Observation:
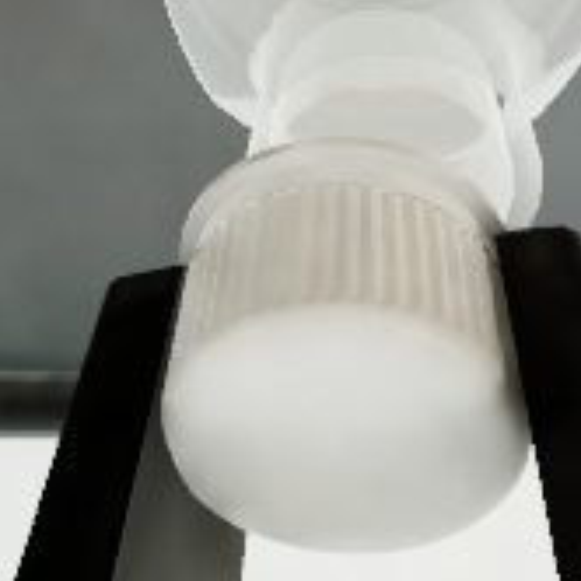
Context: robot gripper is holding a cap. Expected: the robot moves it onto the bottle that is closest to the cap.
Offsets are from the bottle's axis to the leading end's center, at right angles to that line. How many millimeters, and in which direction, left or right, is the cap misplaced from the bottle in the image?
4 mm, left
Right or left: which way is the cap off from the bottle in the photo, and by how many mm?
Left, 4 mm
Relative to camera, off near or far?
Far
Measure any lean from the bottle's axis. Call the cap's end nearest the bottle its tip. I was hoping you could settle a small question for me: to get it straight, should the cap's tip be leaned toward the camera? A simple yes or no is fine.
No
